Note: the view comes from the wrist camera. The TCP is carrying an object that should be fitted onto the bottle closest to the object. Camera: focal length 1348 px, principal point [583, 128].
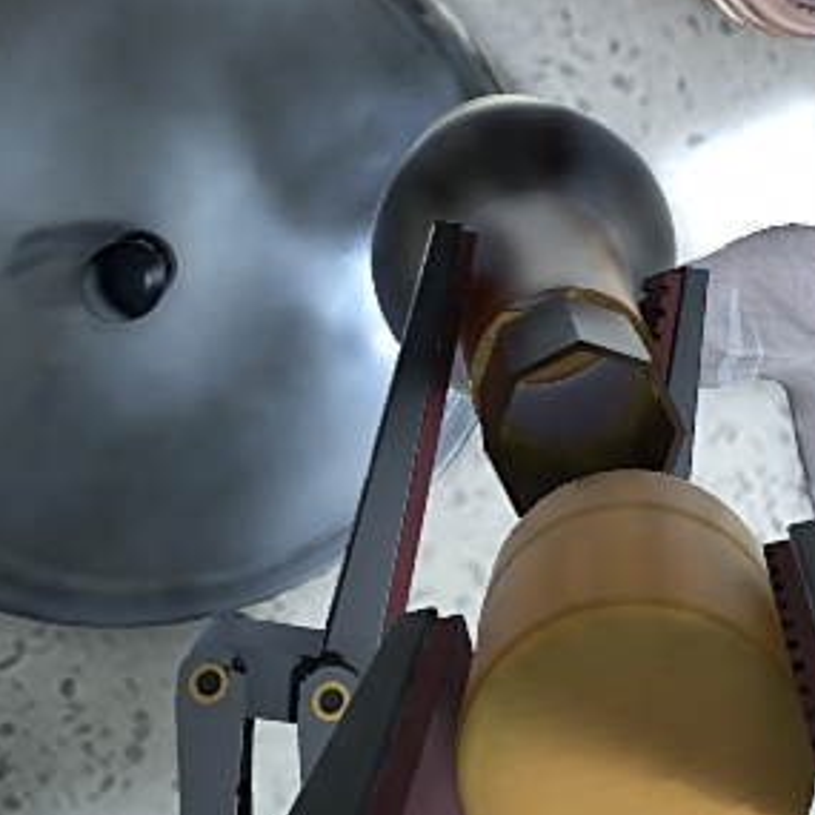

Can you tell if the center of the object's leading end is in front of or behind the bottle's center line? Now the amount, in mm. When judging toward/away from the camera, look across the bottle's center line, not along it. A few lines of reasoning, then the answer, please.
Leading end at [630, 605], bottle at [586, 439]
Gap along the axis ≈ 33.1 mm
Pushed straight on, it lands at [598, 503]
Its miss has a component of 64.2 px away from the viewer
Scale that way ≈ 6.96 px/mm
Offset = 64.2 / 6.96 = 9.2 mm
So: Behind, 9.2 mm
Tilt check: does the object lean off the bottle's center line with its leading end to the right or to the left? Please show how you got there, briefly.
Leading end at [630, 605]
30 mm back along its center line: [635, 762]
If it were straight, that would be at [675, 744]
The difference has a component of 43.9 px to the left
At about 10.82 px/mm, that's 43.9 / 10.82 = 4.1 mm
Its tail end leans asin(4.1 / 30) = 8° that way, so its leading end points to the right
So: Right
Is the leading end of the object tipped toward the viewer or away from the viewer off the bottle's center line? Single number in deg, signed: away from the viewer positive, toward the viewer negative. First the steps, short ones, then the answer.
Leading end at [630, 605]
30 mm back along its center line: [635, 762]
If it were straight, that would be at [675, 744]
The difference has a component of 4.3 px away from the viewer
At about 10.17 px/mm, that's 4.3 / 10.17 = 0.4 mm
Its tail end leans asin(0.4 / 30) = 1° that way, so its leading end points toward the viewer
So: -1
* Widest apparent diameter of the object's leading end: 287 px
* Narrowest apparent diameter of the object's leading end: 269 px
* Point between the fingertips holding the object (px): [635, 678]
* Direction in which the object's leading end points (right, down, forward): [0.02, -0.14, 0.99]
